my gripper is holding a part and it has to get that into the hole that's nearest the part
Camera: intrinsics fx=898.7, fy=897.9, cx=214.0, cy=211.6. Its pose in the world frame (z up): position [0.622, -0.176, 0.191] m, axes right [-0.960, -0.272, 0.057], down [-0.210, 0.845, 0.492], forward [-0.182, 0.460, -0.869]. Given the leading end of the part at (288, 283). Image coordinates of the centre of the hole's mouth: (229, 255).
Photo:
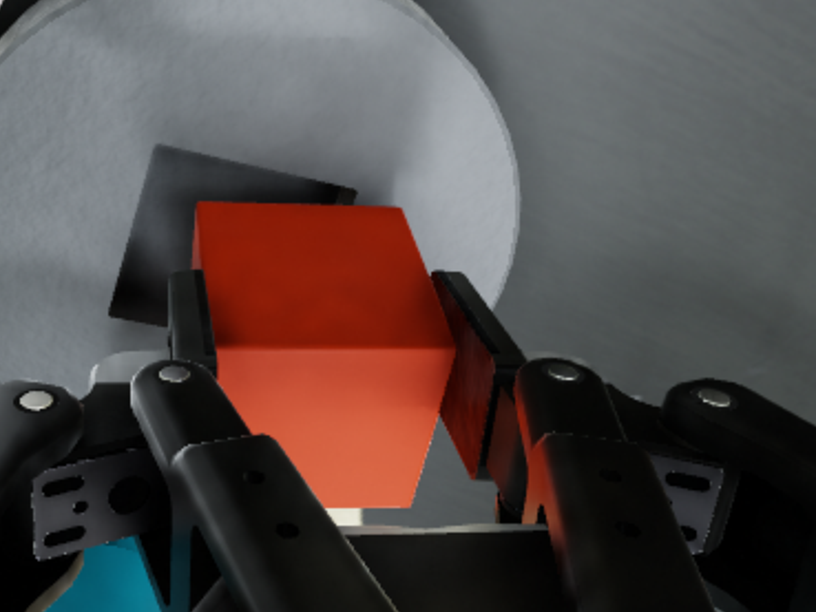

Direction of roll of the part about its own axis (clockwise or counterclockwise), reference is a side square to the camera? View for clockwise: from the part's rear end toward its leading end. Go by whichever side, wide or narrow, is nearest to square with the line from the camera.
Clockwise

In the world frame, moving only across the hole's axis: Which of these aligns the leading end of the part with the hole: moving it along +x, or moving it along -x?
+x

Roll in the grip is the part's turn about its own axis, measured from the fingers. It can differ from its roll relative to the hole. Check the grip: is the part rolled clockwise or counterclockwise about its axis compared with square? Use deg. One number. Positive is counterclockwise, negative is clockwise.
-1

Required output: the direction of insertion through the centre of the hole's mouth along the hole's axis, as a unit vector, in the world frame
[0.00, 0.00, -1.00]

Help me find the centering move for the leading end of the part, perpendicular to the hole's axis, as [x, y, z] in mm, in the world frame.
[13.8, -1.2, 0.0]

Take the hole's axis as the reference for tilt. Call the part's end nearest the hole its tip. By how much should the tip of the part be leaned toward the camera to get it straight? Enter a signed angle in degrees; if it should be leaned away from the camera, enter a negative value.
-6°

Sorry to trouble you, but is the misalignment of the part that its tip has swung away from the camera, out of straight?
No

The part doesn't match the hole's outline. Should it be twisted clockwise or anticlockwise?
clockwise

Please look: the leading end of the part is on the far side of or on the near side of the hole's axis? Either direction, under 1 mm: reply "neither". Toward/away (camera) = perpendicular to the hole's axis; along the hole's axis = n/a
Far side

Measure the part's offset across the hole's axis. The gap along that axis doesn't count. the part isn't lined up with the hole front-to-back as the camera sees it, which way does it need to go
forward, toward the camera
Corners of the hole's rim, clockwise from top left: (154, 143), (358, 190), (293, 352), (107, 316)
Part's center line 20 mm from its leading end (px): (300, 345)
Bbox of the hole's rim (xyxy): [107, 143, 358, 352]
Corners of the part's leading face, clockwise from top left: (196, 199), (402, 204), (367, 355), (185, 353)
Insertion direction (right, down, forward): [-0.06, -0.49, 0.87]
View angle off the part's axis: 40 degrees
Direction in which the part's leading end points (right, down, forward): [-0.06, -0.57, 0.82]
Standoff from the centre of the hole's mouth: 4.6 mm
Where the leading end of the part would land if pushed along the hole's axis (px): (285, 271)
